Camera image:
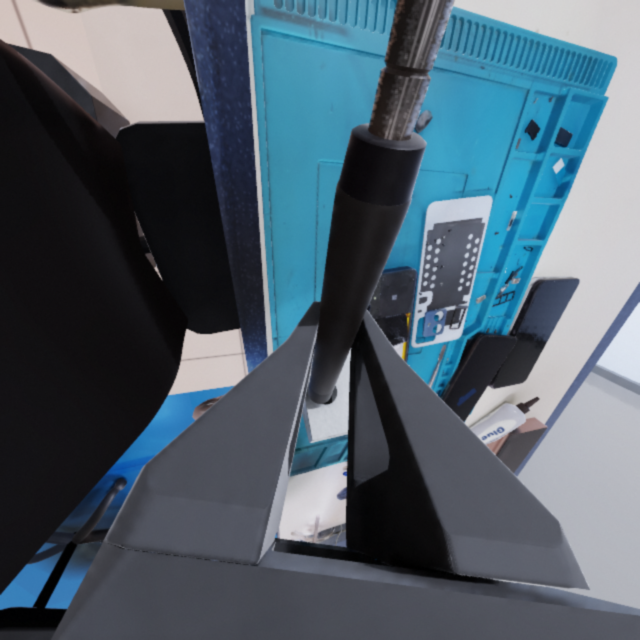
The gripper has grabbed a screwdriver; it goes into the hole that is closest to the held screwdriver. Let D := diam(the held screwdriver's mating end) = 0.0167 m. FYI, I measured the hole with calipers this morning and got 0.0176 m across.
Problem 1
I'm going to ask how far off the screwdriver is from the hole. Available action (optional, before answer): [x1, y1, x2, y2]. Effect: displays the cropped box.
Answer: [270, 340, 370, 440]
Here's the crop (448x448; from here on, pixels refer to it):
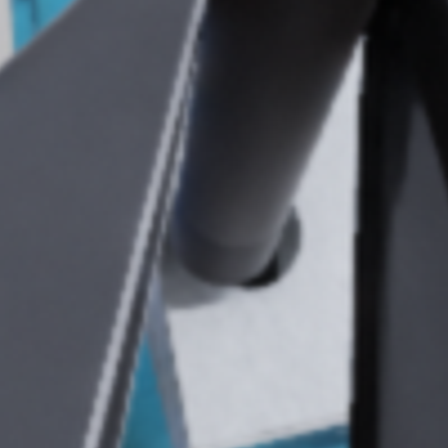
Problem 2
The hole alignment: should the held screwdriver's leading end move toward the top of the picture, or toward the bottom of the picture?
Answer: Up
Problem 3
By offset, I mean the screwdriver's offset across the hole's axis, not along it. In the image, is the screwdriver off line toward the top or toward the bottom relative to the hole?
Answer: Toward the bottom
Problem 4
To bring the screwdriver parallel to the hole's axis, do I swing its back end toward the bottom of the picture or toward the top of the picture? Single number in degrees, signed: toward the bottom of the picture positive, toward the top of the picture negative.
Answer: 7
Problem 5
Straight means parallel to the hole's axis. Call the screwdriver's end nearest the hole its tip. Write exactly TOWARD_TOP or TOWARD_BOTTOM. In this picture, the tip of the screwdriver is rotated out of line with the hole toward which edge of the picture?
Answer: TOWARD_BOTTOM
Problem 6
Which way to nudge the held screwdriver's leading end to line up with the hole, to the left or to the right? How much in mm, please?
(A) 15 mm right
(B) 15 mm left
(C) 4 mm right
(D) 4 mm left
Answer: C
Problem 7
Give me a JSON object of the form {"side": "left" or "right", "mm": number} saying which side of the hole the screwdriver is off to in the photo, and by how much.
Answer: {"side": "left", "mm": 4}
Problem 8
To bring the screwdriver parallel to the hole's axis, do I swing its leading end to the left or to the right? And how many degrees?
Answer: Right, 1 degree
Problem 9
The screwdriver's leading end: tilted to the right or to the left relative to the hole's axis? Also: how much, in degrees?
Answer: Left, 1 degree
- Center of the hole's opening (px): (248, 232)
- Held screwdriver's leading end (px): (222, 235)
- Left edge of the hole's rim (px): (193, 231)
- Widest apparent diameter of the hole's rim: 112 px
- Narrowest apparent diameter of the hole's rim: 107 px
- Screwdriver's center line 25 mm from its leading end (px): (239, 173)
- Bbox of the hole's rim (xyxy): [194, 178, 301, 289]
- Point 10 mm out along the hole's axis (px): (254, 217)
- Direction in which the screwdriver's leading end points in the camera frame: [-0.09, 0.60, 0.79]
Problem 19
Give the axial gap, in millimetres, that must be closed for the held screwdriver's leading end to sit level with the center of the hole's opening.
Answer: Hard to tell from nearly end-on: probably 0 to 7 mm. A side view would settle it.
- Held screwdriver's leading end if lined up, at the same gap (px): (249, 228)
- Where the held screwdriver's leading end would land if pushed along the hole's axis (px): (221, 239)
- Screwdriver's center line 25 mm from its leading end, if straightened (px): (237, 194)
